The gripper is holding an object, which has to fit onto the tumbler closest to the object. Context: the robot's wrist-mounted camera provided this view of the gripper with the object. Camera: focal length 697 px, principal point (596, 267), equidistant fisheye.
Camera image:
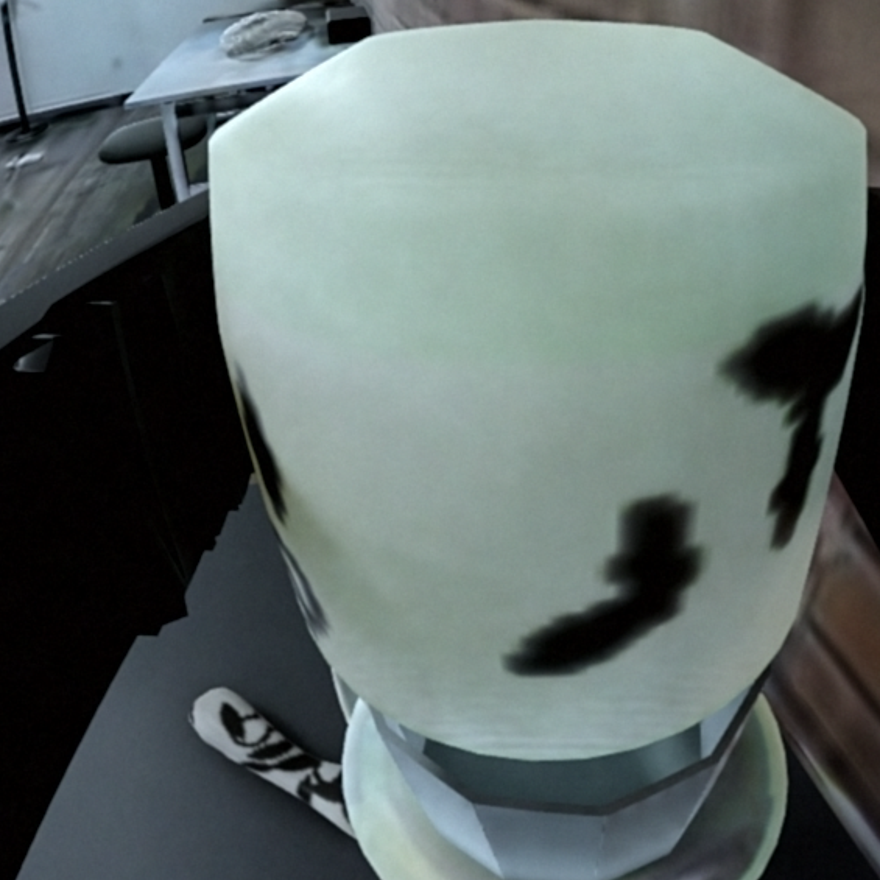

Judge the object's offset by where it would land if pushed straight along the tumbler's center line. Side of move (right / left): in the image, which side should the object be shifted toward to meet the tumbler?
Right

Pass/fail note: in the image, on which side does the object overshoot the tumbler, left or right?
Left

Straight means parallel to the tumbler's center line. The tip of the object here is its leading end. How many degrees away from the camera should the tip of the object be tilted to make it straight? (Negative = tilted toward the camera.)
6°

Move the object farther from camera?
No

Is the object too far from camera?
Yes
